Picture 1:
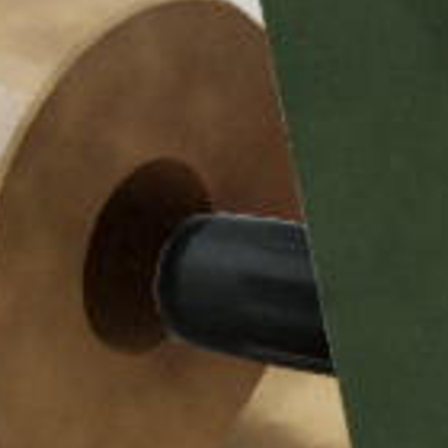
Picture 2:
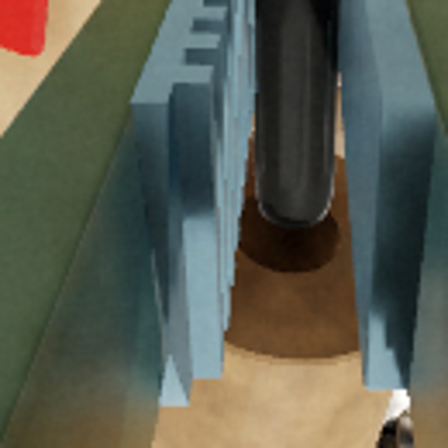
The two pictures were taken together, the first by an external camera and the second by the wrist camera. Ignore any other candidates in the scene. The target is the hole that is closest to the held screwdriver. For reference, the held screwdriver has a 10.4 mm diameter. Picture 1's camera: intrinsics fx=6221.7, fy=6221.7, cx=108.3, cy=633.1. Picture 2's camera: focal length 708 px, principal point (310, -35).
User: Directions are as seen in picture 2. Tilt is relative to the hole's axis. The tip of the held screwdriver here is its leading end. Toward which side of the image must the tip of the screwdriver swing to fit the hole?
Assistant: Left
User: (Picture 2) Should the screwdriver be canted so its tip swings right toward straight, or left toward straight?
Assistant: Left
